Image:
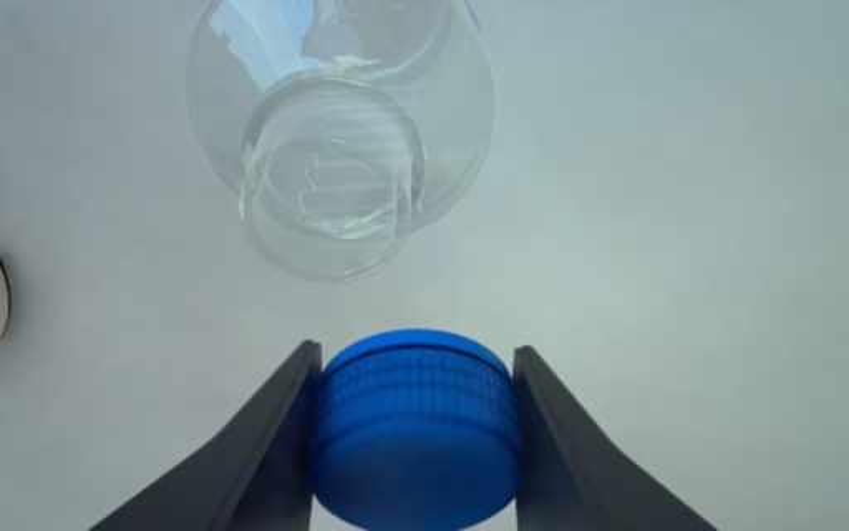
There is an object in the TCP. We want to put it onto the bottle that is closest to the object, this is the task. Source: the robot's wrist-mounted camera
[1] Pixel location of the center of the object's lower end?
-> (415, 395)

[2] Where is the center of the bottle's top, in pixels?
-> (325, 218)

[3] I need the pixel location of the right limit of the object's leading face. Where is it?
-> (511, 399)

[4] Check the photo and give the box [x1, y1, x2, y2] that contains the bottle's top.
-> [237, 138, 411, 284]

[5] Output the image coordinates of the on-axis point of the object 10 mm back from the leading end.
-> (416, 449)

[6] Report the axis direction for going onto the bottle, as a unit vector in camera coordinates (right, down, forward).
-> [-0.03, -0.61, 0.79]

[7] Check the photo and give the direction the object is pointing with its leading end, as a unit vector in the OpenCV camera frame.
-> [-0.02, -0.65, 0.76]

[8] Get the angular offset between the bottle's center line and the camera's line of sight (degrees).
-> 34

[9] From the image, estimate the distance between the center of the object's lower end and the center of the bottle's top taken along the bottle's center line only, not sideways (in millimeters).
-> 14

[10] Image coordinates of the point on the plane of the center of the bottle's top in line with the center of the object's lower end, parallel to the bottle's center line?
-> (413, 336)

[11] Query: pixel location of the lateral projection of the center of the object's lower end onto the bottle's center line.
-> (314, 273)

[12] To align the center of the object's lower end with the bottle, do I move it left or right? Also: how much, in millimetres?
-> 16 mm left

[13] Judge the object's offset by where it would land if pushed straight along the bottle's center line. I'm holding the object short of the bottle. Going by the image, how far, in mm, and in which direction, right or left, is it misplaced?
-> 16 mm, right

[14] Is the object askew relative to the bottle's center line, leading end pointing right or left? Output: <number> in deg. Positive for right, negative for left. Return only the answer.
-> 0

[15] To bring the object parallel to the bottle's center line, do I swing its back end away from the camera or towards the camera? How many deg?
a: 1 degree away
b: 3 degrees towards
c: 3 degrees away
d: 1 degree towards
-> b

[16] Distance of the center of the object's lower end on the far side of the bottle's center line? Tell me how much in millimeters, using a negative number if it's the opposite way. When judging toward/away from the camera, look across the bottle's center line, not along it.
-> 24
